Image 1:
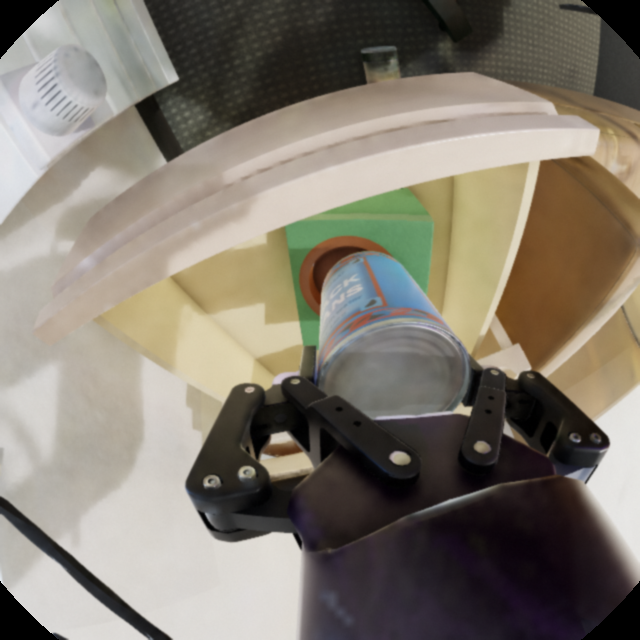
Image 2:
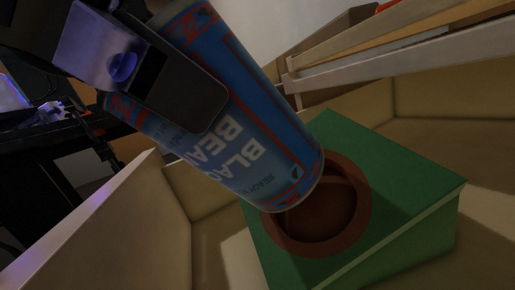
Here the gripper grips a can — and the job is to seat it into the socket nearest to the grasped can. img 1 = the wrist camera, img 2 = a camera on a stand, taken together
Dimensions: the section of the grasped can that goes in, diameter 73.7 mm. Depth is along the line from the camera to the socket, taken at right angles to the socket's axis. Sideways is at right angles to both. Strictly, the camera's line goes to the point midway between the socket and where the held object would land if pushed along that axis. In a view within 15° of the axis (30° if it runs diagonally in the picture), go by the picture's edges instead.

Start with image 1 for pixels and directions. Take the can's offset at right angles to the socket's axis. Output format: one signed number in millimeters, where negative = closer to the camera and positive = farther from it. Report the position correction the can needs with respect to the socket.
6.7
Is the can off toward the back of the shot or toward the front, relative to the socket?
Toward the front
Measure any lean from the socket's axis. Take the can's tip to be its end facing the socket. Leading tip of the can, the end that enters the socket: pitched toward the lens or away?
Away
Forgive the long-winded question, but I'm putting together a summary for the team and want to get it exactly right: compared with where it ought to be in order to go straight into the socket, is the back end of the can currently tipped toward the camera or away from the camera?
Toward
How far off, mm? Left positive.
-15.8 mm
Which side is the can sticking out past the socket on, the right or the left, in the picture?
right
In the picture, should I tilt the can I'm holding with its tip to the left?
No
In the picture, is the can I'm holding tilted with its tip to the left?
Yes
